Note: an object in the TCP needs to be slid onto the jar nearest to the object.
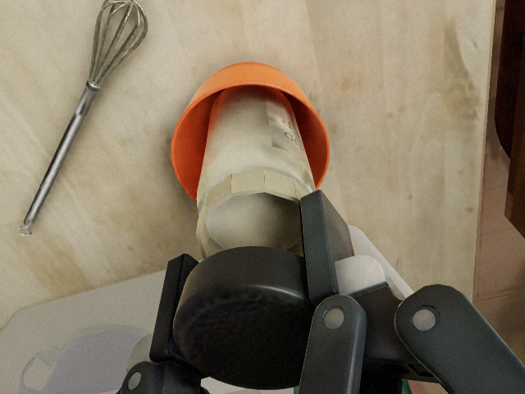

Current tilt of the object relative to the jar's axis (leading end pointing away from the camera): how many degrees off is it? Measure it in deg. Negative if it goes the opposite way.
-1

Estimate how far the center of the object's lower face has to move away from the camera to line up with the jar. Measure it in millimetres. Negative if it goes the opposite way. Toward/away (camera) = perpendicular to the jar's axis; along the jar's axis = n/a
-6.2

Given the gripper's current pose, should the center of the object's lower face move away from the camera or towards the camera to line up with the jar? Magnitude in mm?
towards, 6.2 mm

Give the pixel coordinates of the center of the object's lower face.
(260, 302)

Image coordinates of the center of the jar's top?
(258, 239)

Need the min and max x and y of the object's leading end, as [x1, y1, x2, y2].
[183, 245, 339, 347]

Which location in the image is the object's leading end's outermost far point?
(262, 347)

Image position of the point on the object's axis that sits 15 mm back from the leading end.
(256, 345)

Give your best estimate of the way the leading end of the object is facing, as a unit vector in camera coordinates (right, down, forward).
[0.07, -0.59, 0.80]

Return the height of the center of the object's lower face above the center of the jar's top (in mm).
22.5 mm

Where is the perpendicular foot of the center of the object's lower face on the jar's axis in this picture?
(259, 288)

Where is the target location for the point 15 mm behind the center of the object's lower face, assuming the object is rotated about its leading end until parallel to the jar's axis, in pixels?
(262, 345)

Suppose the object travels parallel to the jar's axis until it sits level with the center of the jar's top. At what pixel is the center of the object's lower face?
(258, 252)
